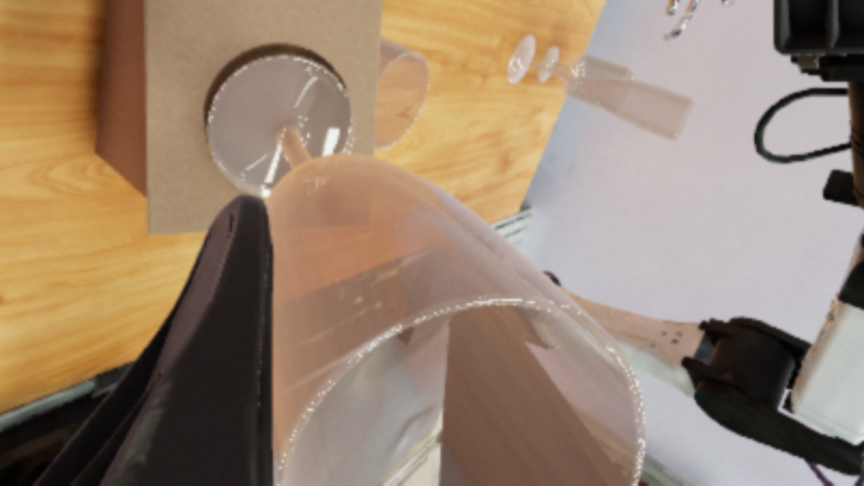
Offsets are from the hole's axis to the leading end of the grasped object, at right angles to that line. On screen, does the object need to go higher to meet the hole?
Yes
